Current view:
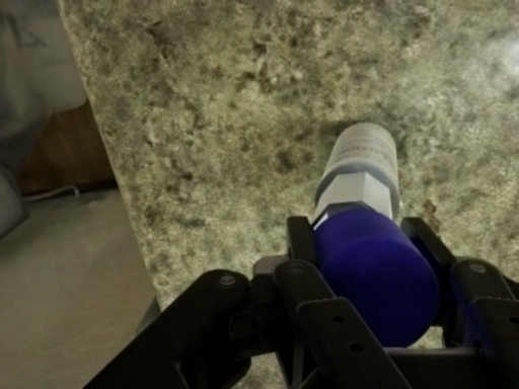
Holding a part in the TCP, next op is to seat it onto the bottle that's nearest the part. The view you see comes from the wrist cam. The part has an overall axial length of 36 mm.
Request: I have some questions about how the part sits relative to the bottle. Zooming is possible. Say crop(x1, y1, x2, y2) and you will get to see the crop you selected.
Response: crop(240, 150, 440, 350)
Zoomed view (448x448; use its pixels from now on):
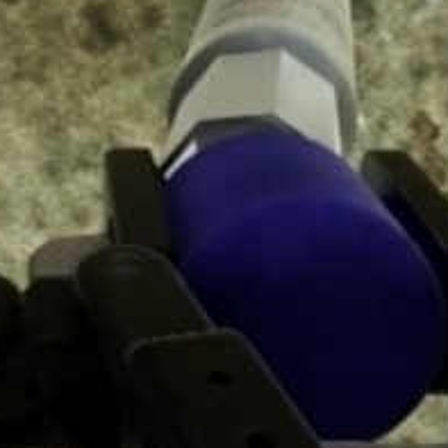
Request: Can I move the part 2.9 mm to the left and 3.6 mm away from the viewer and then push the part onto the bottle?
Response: No. That move goes the wrong way. Swing the part's tail end 13° to the left and 7° away from the viewer, pivoting on its leading end. Shift the part 2.9 mm to the left and 3.6 mm toward the viewer. Then slide it straight on.
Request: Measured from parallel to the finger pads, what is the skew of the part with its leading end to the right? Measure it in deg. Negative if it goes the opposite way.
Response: 1
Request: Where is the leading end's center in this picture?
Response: (260, 242)
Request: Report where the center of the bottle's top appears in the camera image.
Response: (247, 197)
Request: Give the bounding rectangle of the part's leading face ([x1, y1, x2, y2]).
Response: [144, 131, 377, 346]
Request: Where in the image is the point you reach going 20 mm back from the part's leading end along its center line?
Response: (288, 297)
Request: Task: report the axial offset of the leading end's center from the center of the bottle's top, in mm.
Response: 7.4 mm
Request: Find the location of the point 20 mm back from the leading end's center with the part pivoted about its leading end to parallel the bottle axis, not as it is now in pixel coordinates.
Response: (252, 310)
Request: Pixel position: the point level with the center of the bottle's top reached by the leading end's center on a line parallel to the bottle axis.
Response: (263, 220)
